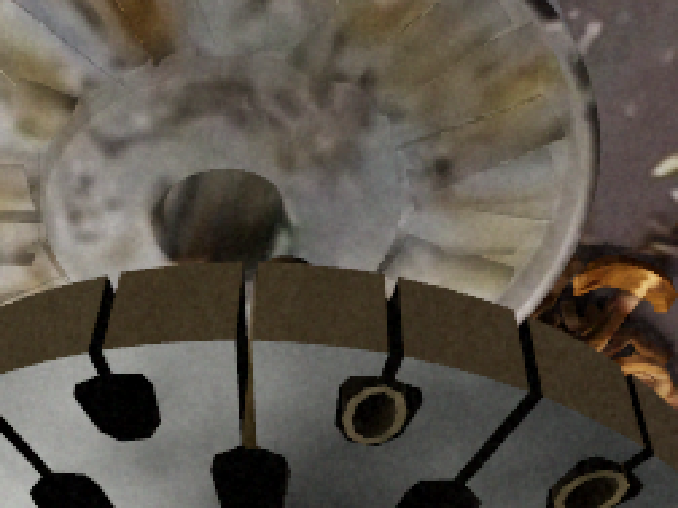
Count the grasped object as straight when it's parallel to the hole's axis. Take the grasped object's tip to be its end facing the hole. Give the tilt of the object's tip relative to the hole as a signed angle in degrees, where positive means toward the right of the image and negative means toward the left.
+6°
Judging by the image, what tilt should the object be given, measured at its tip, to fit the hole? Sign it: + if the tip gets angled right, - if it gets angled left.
-6°
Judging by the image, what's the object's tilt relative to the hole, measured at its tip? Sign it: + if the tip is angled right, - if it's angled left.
6°
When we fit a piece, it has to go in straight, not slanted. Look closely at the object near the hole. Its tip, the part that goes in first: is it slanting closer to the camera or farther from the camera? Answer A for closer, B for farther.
B
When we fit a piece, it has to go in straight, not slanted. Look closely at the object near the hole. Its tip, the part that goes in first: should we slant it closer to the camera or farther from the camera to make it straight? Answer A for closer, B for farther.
A
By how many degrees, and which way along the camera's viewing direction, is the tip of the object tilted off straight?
9° away from the camera
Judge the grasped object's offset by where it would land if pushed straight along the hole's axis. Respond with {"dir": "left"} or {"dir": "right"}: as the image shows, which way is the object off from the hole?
{"dir": "right"}
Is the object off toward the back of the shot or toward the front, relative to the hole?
Toward the back
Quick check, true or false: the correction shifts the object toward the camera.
True
